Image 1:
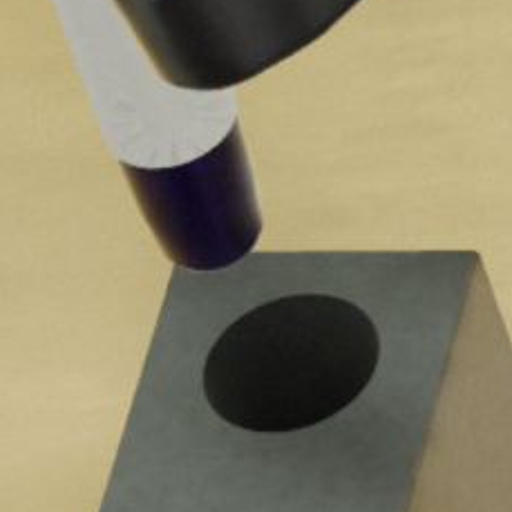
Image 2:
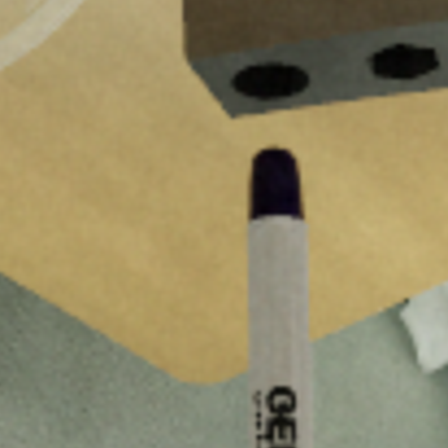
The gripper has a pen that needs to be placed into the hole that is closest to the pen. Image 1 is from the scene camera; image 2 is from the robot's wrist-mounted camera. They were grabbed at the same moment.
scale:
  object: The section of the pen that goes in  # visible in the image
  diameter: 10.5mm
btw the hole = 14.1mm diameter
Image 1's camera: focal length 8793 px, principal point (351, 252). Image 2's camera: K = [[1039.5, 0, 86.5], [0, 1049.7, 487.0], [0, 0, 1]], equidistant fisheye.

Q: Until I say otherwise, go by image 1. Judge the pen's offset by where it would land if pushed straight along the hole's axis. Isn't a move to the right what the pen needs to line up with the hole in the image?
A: Yes

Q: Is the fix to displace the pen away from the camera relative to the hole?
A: No

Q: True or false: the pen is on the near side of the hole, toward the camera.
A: False

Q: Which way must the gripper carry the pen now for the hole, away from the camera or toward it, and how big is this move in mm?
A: Toward the camera, 2 mm.
